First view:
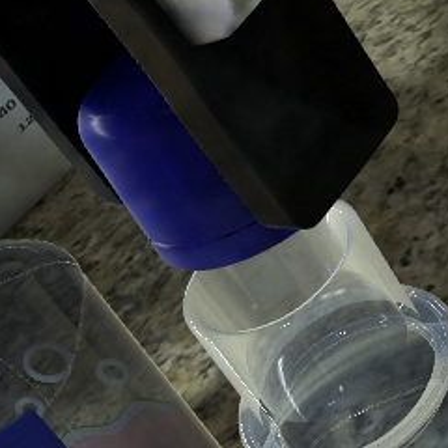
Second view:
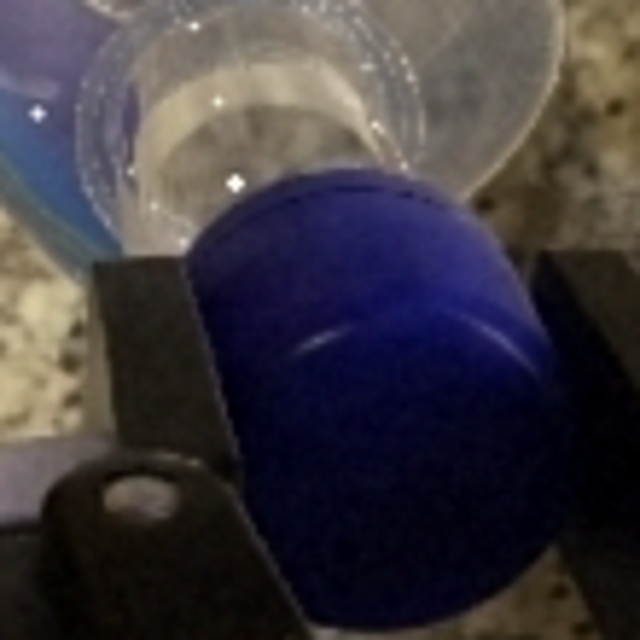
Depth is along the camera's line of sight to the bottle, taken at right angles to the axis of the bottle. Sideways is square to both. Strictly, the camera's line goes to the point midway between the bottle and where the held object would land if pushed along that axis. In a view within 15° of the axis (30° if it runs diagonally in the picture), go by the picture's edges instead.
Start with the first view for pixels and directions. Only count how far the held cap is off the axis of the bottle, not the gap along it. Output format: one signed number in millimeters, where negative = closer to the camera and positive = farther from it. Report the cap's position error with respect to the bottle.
8.2
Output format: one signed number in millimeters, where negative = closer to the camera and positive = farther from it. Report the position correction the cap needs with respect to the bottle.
-8.2
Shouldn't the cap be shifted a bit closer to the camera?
Yes
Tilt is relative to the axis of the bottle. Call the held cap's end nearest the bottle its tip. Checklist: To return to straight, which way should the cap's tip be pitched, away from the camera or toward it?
The tip should be pitched 4° away from the camera.
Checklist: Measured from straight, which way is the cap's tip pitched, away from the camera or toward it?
The tip is pitched 4° toward the camera.
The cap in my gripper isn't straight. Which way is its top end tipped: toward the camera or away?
Away from the camera.
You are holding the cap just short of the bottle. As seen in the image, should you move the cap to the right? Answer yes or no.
No
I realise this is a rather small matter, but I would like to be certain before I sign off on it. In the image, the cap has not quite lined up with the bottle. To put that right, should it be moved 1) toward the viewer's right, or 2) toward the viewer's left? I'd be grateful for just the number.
2
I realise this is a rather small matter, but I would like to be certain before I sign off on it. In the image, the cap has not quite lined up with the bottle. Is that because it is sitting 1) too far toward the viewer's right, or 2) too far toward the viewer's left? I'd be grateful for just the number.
1
